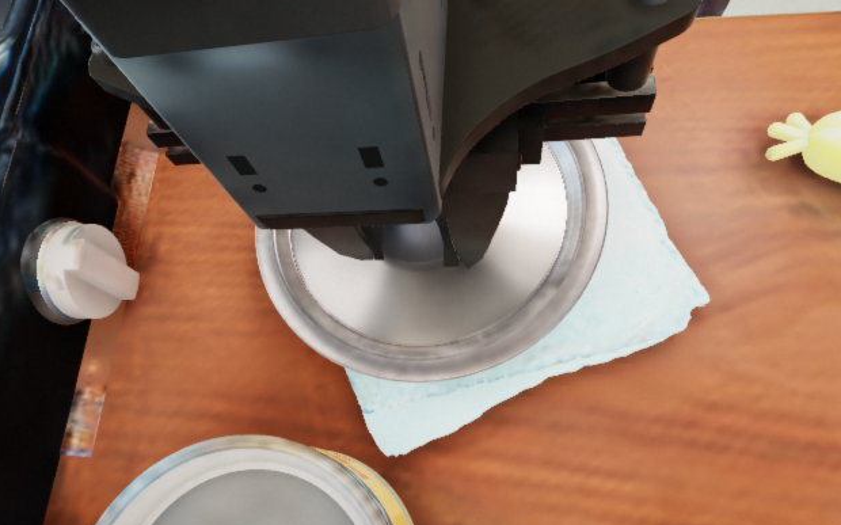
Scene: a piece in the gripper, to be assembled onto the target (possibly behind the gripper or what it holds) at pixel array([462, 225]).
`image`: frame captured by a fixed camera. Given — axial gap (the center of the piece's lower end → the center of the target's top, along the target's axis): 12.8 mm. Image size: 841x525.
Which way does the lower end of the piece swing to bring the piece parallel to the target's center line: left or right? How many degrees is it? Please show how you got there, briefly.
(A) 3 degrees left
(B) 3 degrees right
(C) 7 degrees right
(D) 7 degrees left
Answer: Lower end at (422, 212)
10 mm back along its center line: (417, 195)
If it were straight, that would be at (419, 194)
The difference has a component of 2.1 px left
At about 3.66 px/mm, that's 2.1 / 3.66 = 0.6 mm
Its top leans asin(0.6 / 10) = 3° that way, so its lower end points right
Answer: A
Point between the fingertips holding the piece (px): (418, 221)
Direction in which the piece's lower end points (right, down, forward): [0.20, 0.28, 0.94]
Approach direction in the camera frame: [0.14, 0.29, 0.95]
